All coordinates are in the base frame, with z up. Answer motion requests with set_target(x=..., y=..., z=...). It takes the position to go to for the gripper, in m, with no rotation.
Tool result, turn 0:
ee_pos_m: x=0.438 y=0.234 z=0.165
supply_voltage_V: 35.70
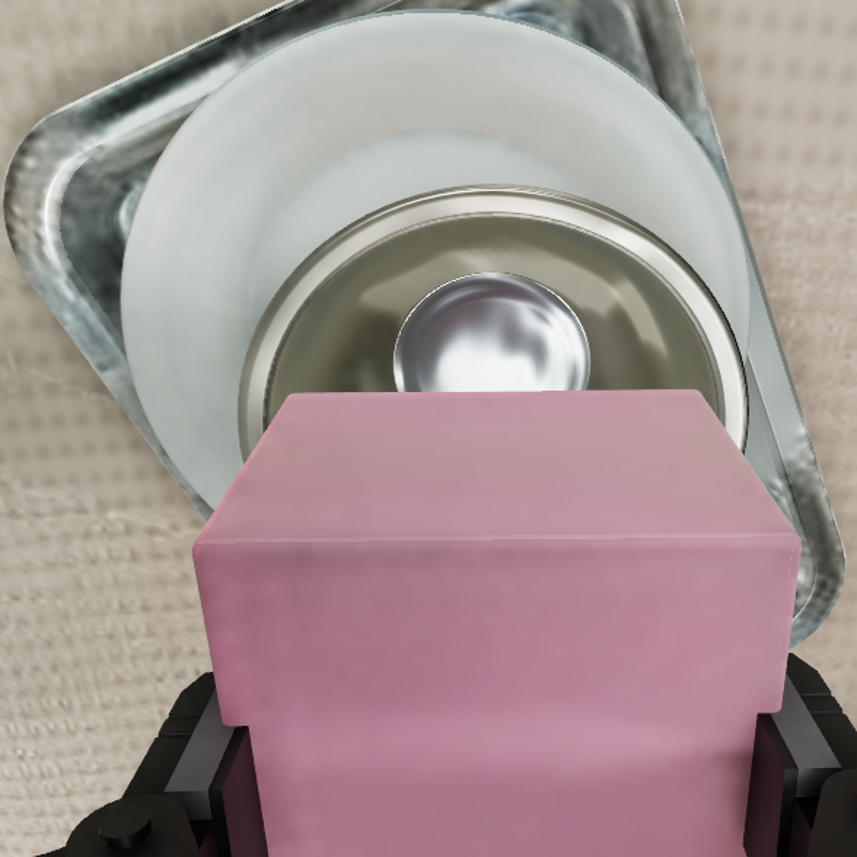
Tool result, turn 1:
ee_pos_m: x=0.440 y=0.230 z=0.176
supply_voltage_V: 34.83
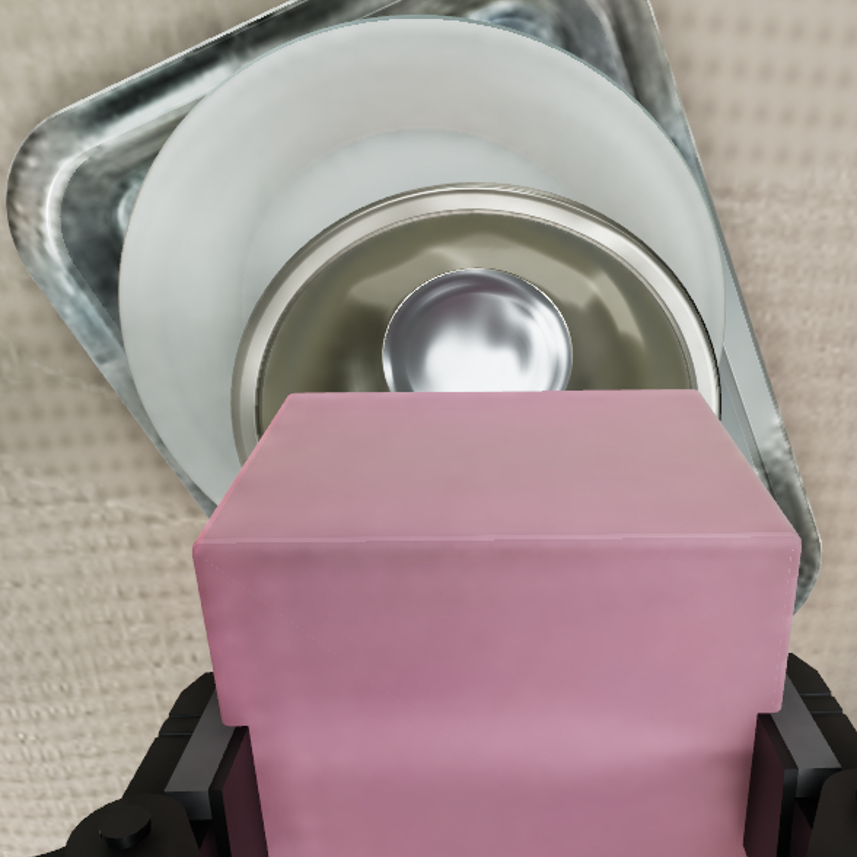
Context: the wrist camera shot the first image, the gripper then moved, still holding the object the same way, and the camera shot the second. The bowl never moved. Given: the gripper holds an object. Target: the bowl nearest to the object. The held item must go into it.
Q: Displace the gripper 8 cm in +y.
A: set_target(x=0.440, y=0.310, z=0.176)

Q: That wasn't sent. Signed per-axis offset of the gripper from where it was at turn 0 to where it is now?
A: x=0.002 y=-0.004 z=0.011

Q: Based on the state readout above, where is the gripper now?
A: x=0.440 y=0.230 z=0.176

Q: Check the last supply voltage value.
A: 34.83 V
